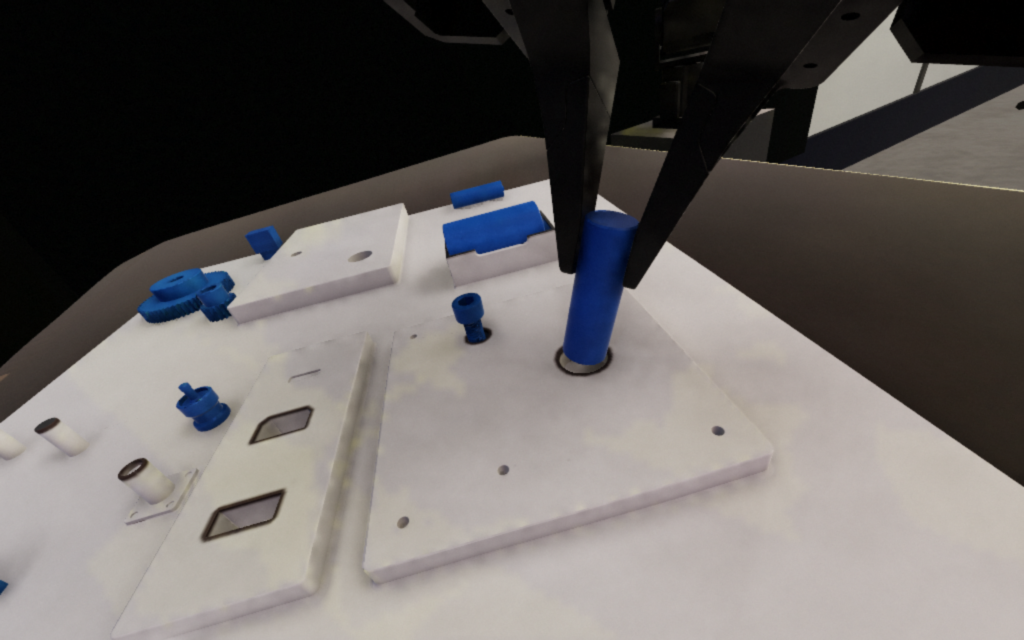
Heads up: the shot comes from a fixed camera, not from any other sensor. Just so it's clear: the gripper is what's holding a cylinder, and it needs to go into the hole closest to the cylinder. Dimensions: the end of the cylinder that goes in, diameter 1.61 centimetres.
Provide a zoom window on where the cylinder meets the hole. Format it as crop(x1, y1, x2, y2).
crop(440, 170, 680, 410)
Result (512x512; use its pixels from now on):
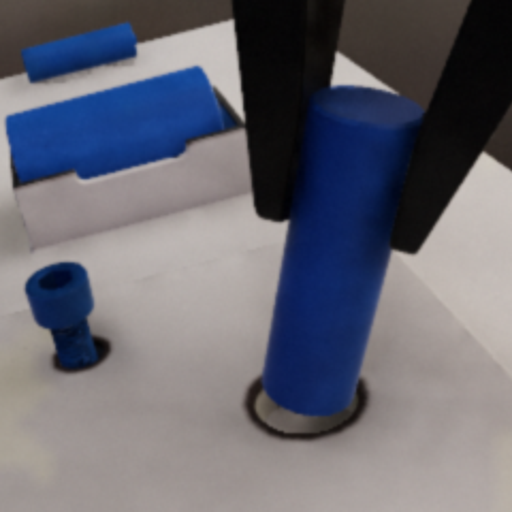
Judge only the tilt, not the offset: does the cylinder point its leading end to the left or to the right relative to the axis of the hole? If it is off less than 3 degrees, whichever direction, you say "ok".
left
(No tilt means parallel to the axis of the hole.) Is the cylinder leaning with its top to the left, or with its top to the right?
Top to the right
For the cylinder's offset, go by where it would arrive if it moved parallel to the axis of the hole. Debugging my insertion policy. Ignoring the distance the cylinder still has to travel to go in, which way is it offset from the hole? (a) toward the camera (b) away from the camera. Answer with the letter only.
a
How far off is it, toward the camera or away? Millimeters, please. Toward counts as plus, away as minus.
+4.6 mm
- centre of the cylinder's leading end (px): [307, 387]
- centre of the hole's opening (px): [305, 397]
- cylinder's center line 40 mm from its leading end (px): [353, 166]
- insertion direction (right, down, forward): [0.20, 0.81, 0.55]
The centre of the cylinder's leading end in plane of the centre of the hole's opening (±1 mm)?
no
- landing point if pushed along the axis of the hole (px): [310, 414]
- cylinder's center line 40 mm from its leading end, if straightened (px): [280, 170]
